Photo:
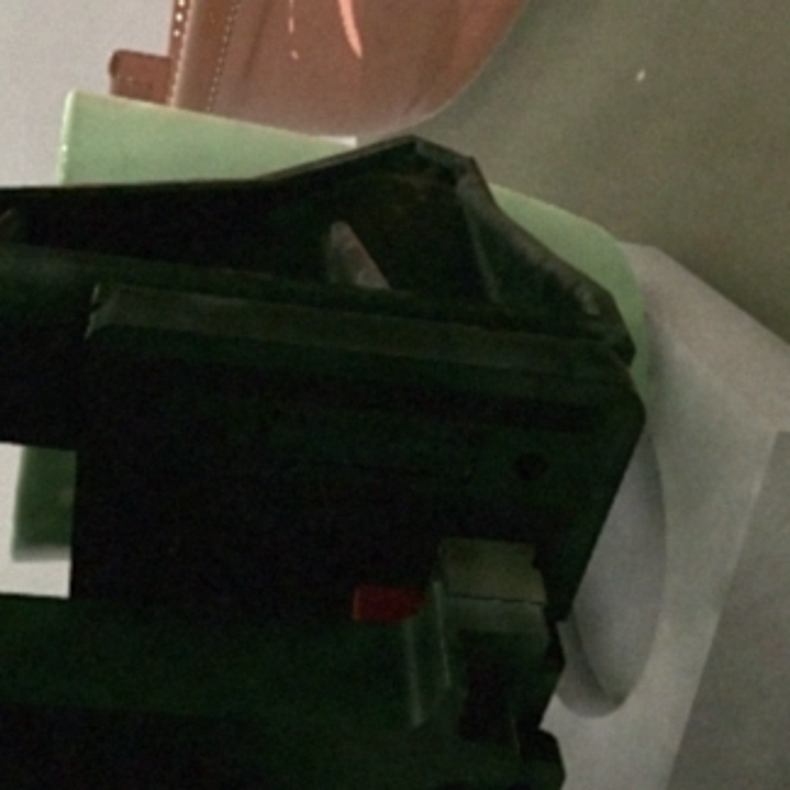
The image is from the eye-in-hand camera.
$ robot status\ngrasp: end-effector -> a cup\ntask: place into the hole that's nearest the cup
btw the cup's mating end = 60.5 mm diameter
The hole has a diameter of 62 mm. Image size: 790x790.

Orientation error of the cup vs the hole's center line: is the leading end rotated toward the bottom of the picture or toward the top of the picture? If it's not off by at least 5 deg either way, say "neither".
neither
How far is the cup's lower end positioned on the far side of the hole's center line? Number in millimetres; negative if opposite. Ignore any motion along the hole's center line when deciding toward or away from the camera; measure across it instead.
1
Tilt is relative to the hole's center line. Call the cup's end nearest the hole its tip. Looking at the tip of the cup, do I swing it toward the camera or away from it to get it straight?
Toward
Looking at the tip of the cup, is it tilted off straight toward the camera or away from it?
Away
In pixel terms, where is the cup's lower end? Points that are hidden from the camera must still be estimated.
(574, 362)
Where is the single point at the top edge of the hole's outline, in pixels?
(591, 366)
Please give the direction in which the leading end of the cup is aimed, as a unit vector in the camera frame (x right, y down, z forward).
[0.96, 0.13, 0.25]
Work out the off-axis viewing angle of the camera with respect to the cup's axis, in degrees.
62 deg
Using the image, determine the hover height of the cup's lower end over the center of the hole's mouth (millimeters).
3 mm
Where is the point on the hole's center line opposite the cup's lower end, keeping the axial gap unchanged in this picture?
(567, 531)
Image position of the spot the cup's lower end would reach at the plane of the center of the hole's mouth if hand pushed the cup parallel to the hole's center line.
(588, 364)
